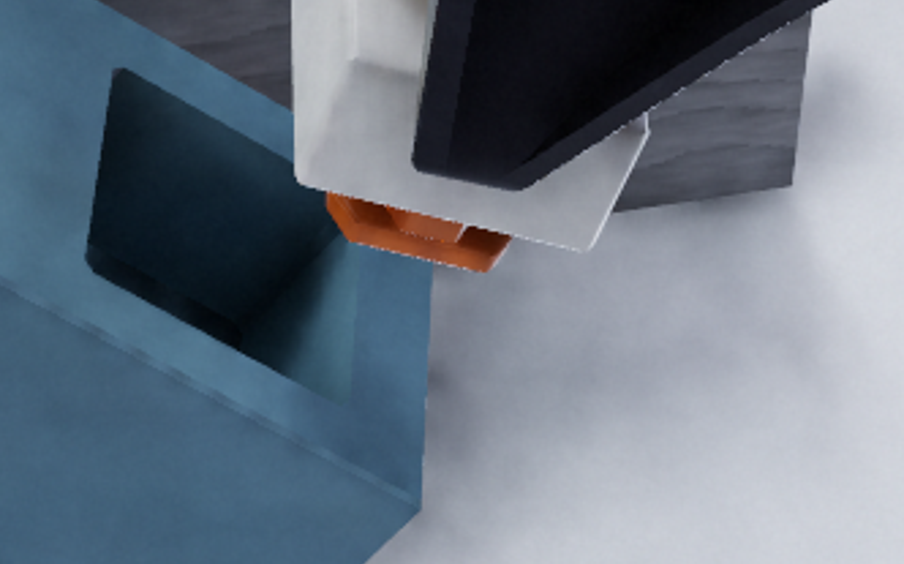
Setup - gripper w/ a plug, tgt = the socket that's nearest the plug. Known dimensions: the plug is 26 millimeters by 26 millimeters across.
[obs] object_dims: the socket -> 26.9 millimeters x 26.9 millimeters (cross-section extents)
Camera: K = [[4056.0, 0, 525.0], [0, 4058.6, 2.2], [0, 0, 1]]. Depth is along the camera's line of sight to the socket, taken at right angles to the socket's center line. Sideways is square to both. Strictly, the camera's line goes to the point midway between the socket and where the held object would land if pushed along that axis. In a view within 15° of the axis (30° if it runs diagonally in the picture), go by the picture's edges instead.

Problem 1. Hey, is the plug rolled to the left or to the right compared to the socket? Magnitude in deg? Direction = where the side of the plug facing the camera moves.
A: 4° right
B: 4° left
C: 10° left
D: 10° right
A

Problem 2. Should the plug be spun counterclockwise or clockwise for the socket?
Clockwise

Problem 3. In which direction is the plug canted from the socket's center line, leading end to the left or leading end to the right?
right

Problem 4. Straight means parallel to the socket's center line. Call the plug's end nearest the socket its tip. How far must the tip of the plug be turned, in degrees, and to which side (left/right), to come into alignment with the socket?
16 degrees, left
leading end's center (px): [410, 177]
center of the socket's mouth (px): [229, 233]
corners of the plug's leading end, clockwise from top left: [319, 74], [492, 117], [505, 284], [324, 241]
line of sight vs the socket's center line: 55°
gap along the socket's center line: 15.1 mm
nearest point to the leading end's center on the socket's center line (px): [330, 127]
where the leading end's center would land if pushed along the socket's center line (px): [309, 281]
